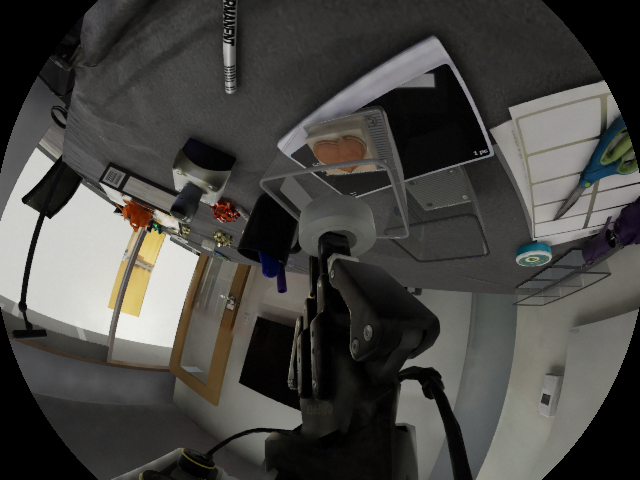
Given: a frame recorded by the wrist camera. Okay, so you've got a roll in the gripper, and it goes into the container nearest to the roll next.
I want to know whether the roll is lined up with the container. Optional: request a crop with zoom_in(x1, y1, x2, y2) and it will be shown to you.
zoom_in(220, 100, 480, 360)
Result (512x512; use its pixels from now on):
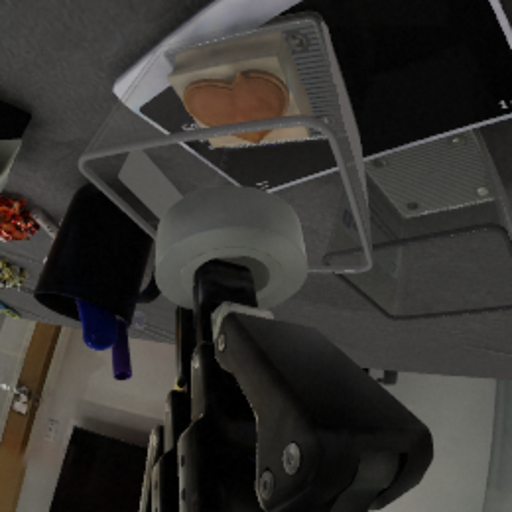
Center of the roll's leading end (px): [228, 236]
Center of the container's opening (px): [235, 219]
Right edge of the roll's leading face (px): [298, 240]
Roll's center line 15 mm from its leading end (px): [231, 269]
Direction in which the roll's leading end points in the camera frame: [-0.01, -0.83, 0.56]
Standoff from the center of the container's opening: 12 mm
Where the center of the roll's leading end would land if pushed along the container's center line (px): [234, 210]

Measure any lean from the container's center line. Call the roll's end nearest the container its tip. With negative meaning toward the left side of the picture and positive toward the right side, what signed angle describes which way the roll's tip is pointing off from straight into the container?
-12.8°

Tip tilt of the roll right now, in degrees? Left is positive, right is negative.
+12.8°

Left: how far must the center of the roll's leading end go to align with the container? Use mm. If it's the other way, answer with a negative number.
-1

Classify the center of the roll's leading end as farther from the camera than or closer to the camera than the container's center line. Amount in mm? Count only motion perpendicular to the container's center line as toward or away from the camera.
Closer, 7 mm

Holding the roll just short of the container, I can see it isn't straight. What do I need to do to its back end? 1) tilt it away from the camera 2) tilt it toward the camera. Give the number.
1

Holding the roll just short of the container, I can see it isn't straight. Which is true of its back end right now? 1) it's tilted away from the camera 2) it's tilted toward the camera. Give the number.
2
